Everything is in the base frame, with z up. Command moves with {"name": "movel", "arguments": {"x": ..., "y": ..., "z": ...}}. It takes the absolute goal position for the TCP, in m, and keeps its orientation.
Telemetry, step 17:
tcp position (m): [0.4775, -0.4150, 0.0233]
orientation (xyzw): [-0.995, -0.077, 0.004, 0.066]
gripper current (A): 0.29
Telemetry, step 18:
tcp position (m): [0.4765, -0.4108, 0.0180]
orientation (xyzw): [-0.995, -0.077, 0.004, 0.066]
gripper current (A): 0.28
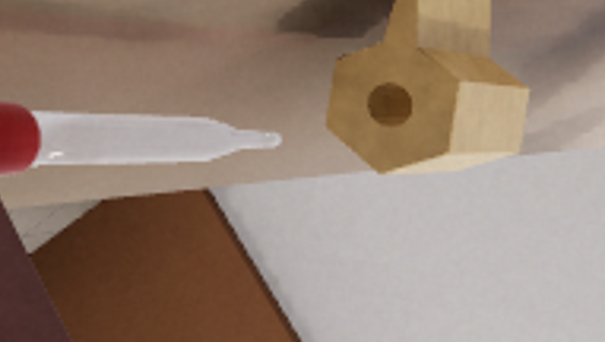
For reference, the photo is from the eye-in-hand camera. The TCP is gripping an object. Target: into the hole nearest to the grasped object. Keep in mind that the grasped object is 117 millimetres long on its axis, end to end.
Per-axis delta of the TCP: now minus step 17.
[-0.0010, 0.0042, -0.0053]
